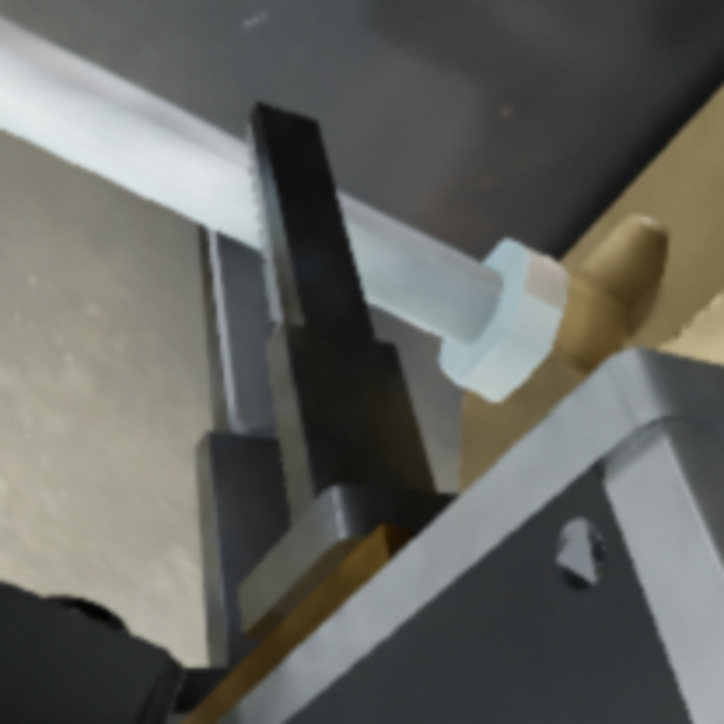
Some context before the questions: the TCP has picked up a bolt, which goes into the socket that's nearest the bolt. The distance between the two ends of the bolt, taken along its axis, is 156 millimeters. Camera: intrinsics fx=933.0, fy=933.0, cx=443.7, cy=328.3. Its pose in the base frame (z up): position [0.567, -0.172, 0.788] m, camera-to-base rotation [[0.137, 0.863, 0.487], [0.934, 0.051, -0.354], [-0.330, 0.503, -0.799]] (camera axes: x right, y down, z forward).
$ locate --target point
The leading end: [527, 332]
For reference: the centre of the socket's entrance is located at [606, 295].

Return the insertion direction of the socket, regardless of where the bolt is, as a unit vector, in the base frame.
[0.64, 0.70, -0.32]

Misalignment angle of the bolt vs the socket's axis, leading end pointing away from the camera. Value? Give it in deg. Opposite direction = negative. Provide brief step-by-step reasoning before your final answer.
If it were straight, the bolt would be seen about 67° from end-on
It's seen about 66° from end-on
Its tail end leans 67 - 66 = 1° towards the camera, so its leading end points away from the camera
=> 1

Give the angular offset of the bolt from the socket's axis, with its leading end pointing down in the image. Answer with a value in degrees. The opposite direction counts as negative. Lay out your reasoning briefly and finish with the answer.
Leading end at [527, 332]
50 mm back along its center line: [318, 229]
If it were straight, that would be at [320, 224]
The difference has a component of 4.8 px down in the image
At about 5.07 px/mm, that's 4.8 / 5.07 = 0.9 mm
Its tail end leans asin(0.9 / 50) = 1° that way, so its leading end points up in the image
=> -1

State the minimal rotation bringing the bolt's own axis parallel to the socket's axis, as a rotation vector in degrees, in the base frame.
[1, -1, 0]

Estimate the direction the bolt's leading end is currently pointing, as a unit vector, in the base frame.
[0.63, 0.70, -0.34]

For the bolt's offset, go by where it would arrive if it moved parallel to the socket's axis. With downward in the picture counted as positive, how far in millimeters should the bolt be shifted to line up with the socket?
-15.2 mm

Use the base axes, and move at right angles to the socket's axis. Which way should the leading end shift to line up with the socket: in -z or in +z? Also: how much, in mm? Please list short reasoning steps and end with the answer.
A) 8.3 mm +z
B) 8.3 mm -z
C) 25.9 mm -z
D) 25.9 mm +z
Move down in the image ≈ -15.2 mm, along [0.73, -0.42, 0.54]
Move away from the camera ≈ 0.1 mm, along [0.24, -0.58, -0.78]
z: -15.2 × 0.54 + 0.1 × -0.78 = -8.3 mm
=> B

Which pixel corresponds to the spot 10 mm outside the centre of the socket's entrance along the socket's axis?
[570, 274]

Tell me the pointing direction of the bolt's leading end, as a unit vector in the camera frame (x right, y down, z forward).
[0.85, 0.41, 0.33]

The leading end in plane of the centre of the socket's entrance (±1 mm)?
No

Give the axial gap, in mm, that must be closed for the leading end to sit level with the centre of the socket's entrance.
12.3 mm

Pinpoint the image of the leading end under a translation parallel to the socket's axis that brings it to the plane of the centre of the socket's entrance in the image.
[573, 356]

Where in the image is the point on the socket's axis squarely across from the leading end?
[561, 269]

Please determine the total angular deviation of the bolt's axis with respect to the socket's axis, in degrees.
1 deg
